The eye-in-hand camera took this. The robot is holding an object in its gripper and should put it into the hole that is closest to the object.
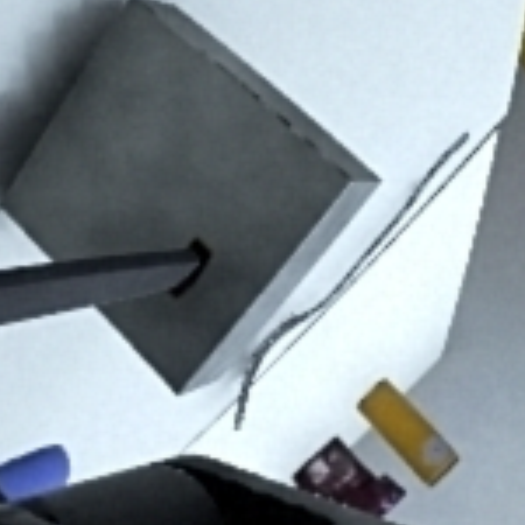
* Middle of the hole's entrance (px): (187, 269)
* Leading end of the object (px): (182, 269)
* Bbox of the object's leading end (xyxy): [161, 248, 202, 289]
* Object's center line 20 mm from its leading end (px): (117, 280)
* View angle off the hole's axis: 29°
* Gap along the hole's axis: 0.9 mm
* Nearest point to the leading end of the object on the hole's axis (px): (185, 269)
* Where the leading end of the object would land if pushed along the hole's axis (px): (184, 269)
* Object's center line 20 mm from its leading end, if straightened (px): (124, 280)

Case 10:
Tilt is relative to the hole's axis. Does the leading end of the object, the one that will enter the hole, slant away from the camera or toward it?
toward

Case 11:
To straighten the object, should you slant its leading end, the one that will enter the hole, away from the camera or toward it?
away
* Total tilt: 4°
